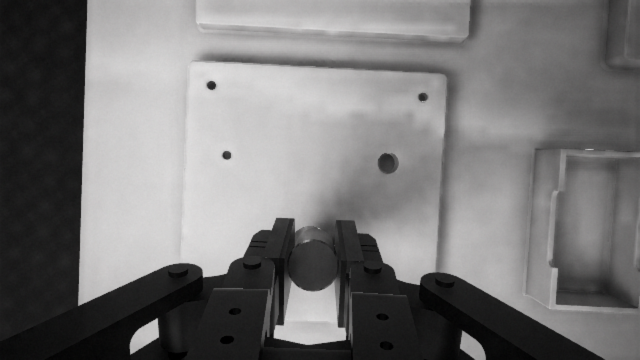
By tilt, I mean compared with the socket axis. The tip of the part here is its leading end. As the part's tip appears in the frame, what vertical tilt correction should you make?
Tip tilted up
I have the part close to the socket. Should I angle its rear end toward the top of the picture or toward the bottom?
Bottom
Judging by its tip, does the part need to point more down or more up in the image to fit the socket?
up
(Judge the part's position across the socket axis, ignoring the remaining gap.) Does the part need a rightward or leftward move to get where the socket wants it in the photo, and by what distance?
Leftward, 2.0 mm
